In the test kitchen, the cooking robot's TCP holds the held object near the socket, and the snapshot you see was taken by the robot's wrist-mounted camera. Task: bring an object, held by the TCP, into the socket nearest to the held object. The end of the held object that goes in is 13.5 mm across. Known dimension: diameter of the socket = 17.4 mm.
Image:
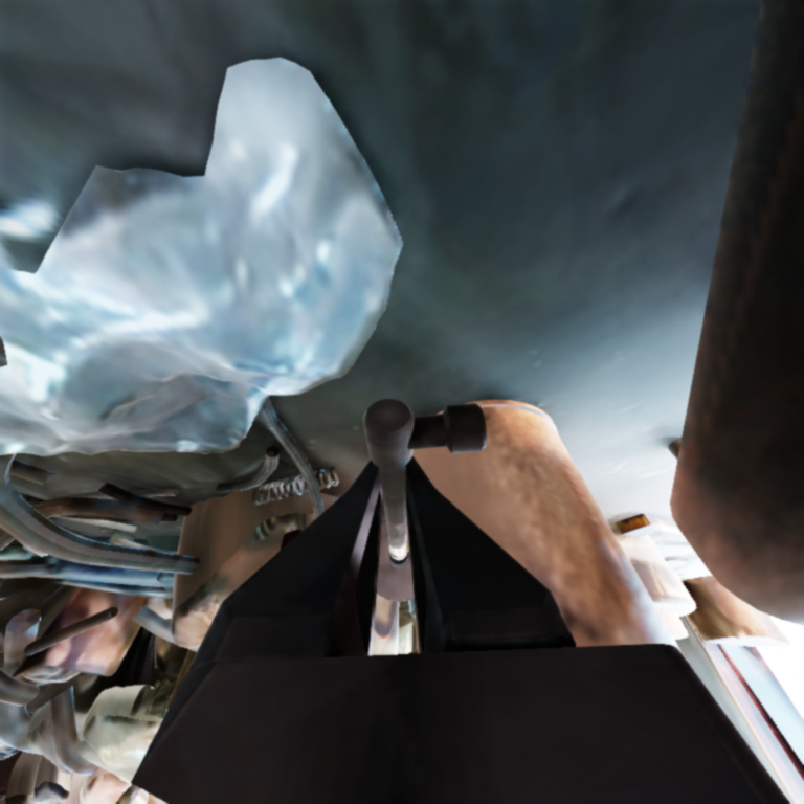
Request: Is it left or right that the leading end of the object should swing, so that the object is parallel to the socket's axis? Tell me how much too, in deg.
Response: left, 3°
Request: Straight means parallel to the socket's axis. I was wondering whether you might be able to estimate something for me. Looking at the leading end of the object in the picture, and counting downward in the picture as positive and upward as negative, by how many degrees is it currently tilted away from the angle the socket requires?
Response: +19°
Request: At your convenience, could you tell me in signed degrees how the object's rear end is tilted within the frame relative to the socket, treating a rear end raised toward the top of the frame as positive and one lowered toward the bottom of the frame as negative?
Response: +19°
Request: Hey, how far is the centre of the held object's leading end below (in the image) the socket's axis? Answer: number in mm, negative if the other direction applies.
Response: -7.1
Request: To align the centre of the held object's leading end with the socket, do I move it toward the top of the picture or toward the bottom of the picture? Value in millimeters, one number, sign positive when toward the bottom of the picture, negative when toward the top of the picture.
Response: +7.1
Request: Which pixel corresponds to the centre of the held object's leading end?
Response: [398, 550]
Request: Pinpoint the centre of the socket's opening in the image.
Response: [399, 556]
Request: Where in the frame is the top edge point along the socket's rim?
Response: [399, 544]
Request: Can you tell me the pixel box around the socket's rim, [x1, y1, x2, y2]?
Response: [388, 544, 409, 569]
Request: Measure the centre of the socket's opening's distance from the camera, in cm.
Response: 25.2 cm
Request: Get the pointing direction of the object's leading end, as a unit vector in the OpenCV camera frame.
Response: [0.01, 0.69, 0.73]
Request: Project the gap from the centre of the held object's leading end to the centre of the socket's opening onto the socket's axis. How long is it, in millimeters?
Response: Hard to tell when looking along the axis: probably 7 to 33 mm. A side view would help.
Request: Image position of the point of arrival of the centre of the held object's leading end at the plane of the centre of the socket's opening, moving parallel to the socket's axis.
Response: [397, 547]
